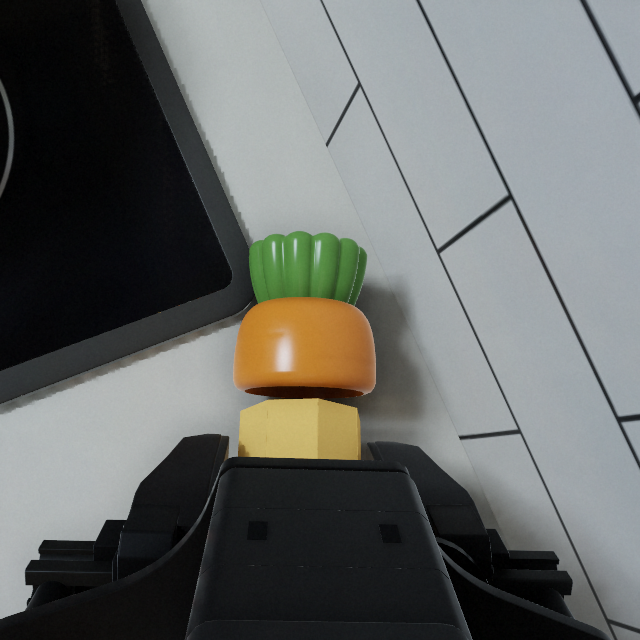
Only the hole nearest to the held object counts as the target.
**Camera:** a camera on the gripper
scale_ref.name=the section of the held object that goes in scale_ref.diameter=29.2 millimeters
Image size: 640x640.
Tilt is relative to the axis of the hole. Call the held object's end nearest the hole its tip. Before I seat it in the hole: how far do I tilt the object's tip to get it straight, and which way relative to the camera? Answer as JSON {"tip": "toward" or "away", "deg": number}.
{"tip": "toward", "deg": 12}
